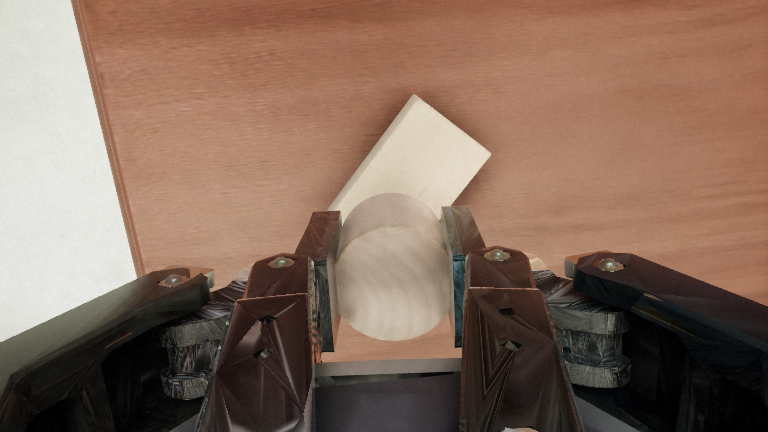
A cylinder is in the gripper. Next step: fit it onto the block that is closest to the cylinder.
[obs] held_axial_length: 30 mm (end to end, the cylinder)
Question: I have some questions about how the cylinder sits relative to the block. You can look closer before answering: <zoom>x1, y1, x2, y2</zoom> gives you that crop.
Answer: <zoom>180, 0, 590, 410</zoom>
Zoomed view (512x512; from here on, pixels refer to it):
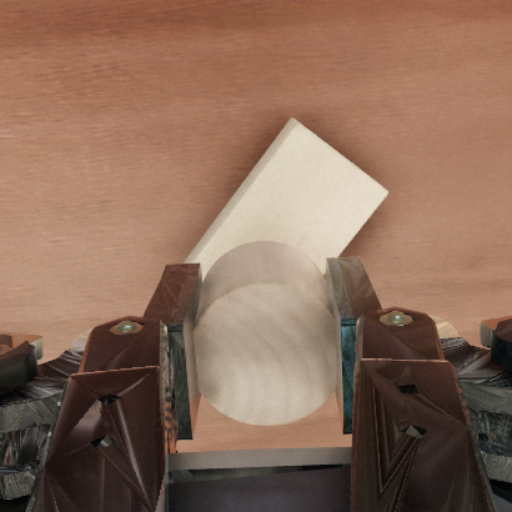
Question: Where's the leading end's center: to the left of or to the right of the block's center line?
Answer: Left
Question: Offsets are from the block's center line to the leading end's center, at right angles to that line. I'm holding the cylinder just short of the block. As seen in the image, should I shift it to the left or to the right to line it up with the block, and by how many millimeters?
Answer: To the right, 4.2 mm
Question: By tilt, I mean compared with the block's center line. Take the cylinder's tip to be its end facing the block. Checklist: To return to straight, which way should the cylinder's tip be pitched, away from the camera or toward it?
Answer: The tip should be pitched 2° toward the camera.
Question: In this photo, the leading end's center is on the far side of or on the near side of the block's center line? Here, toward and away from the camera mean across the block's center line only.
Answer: Far side
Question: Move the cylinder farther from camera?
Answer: No
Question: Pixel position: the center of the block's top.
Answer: (270, 255)
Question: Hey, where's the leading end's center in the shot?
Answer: (264, 302)
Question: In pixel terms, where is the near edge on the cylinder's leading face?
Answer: (248, 241)
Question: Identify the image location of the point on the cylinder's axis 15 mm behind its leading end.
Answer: (264, 327)
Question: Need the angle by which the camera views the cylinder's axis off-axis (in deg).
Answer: 20
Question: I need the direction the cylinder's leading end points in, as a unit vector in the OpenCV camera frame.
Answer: [0.01, -0.29, 0.96]
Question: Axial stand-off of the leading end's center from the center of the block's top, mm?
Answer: 22.1 mm
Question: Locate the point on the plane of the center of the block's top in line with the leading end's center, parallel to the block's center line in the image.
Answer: (257, 272)
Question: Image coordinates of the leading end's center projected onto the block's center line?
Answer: (279, 283)
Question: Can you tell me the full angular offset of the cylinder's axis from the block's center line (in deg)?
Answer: 4
